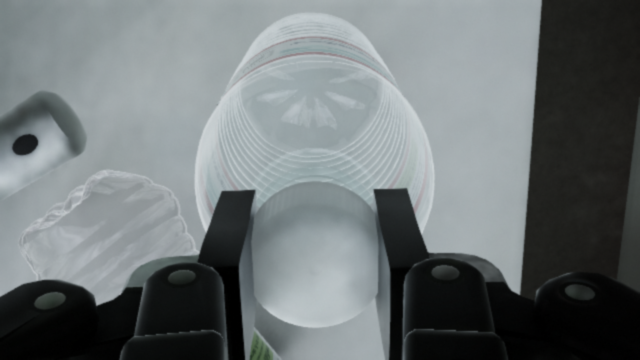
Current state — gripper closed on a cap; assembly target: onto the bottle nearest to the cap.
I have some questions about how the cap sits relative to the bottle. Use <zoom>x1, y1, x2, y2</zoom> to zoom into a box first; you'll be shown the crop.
<zoom>250, 80, 510, 340</zoom>
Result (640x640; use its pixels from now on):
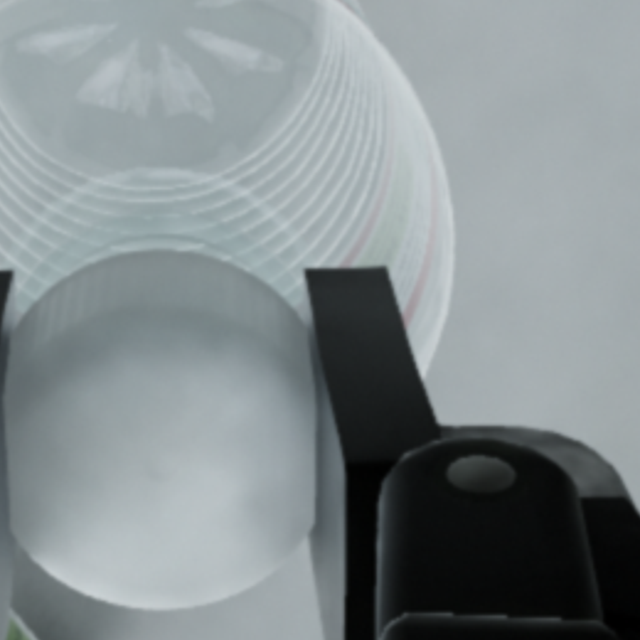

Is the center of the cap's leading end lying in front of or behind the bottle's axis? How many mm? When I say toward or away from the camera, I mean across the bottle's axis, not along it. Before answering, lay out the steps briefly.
Leading end at x=161, y=402, bottle at x=160, y=370
Gap along the axis ≈ 6.6 mm
Pushed straight on, it lands at x=160, y=373
Its miss has a component of 2.5 px away from the viewer
Scale that way ≈ 10.71 px/mm
Offset = 2.5 / 10.71 = 0.2 mm
Answer: behind, 0.2 mm

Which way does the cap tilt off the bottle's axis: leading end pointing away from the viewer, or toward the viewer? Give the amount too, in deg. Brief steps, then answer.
If it were straight, the cap would be seen about 22° from end-on
It's seen about 27° from end-on
Its back end leans 27 - 22 = 5° away from the viewer, so its leading end points toward the viewer
Answer: toward, 5°
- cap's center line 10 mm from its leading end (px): x=160, y=460
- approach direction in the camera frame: [-0.02, -0.30, 0.95]
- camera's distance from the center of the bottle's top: 15.6 cm
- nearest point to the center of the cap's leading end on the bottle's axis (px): x=161, y=399
